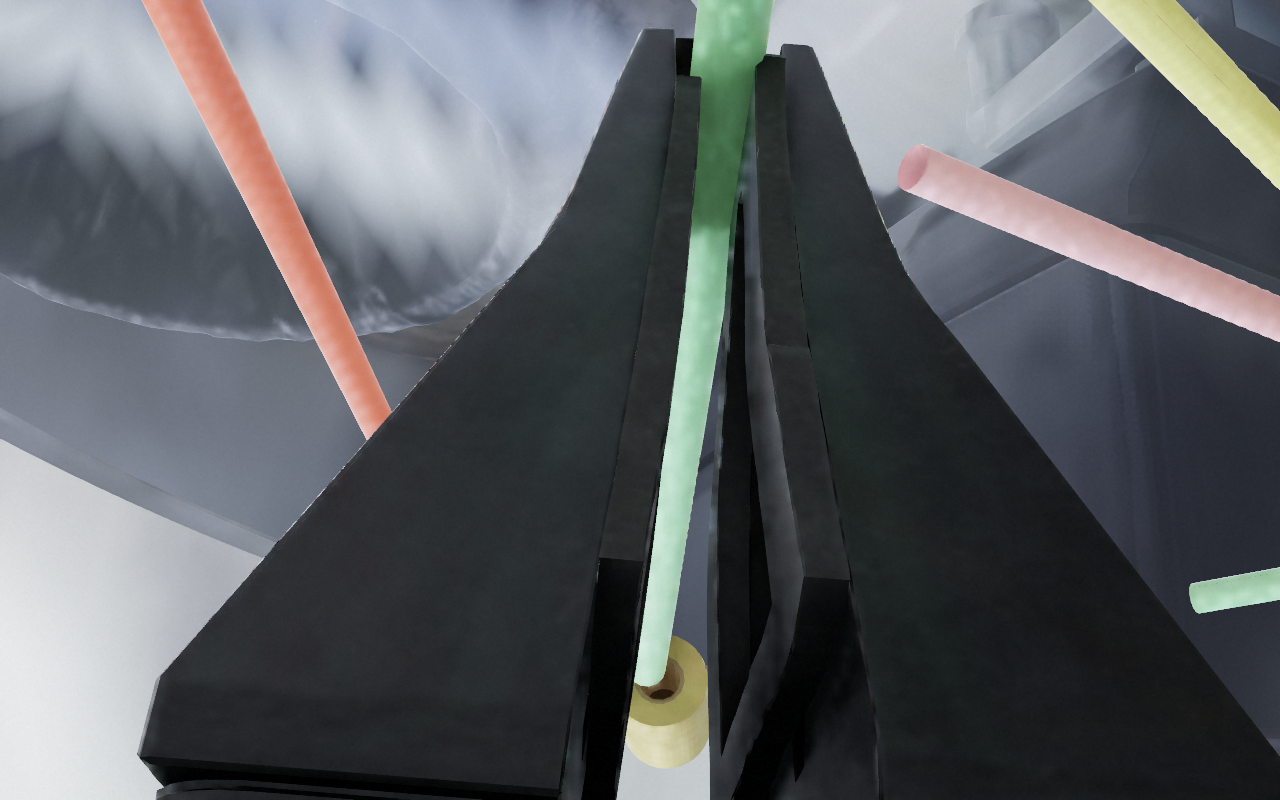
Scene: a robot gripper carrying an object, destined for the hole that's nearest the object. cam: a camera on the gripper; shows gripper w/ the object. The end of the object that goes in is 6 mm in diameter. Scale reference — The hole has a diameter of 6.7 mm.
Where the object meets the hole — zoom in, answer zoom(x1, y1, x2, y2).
zoom(540, 570, 690, 720)
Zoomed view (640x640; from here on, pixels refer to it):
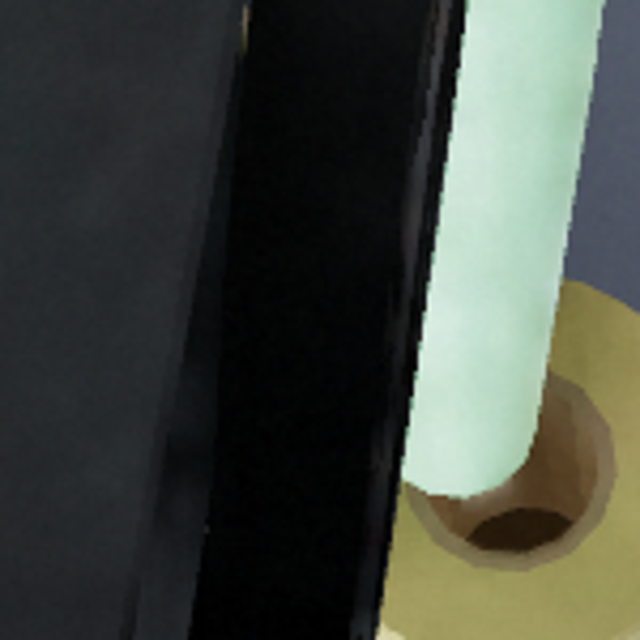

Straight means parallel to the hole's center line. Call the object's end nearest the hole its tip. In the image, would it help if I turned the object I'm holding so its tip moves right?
Yes

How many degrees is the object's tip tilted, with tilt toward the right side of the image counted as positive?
-7°

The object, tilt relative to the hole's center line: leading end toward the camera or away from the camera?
Toward

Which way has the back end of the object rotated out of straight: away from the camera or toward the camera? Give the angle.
Away from the camera, 4°

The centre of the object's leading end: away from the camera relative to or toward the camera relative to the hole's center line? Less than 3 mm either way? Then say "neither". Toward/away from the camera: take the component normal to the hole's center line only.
neither

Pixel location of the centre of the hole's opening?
(509, 466)

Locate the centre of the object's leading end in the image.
(454, 419)

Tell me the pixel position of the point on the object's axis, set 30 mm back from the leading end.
(500, 73)

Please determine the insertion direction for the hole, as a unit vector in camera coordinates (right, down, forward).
[0.06, 0.45, 0.89]

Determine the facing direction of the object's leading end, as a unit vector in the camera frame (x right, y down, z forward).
[-0.05, 0.53, 0.85]

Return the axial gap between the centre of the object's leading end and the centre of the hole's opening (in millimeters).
4.8 mm

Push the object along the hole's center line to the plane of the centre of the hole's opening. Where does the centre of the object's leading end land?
(461, 457)

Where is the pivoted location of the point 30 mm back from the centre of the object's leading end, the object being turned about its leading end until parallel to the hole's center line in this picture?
(405, 149)
